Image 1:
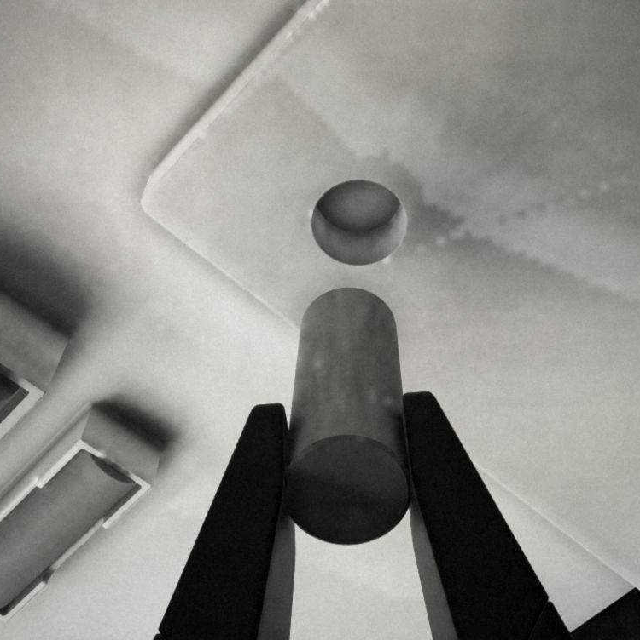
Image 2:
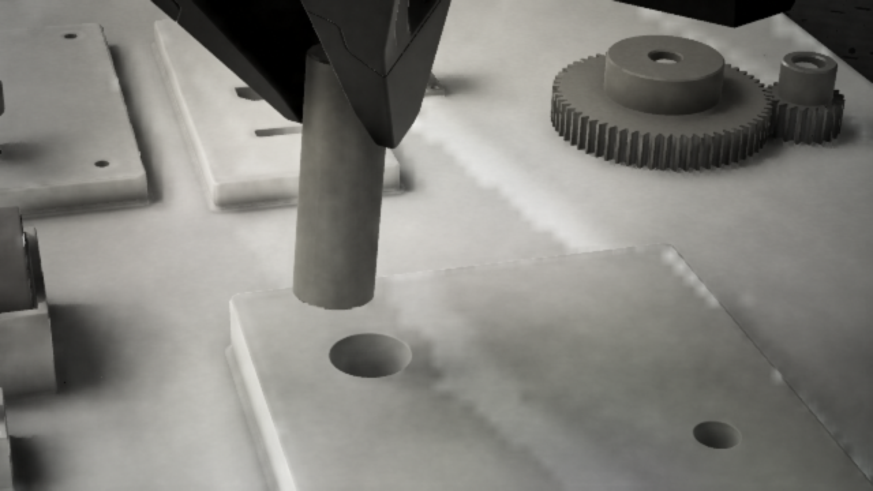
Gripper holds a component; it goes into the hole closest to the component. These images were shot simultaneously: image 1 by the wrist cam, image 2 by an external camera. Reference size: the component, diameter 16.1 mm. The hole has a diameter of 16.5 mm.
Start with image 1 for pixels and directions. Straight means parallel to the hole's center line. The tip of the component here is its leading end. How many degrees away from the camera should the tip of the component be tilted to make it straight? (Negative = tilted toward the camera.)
-8°
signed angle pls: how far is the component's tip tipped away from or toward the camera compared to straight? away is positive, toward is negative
+8°
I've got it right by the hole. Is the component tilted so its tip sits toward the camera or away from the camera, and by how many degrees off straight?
Tip away from the camera, 8°
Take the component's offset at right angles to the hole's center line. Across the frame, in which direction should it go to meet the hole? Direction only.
right
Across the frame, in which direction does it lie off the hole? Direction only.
left
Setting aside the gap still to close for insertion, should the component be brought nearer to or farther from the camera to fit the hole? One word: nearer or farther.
nearer
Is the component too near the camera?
No
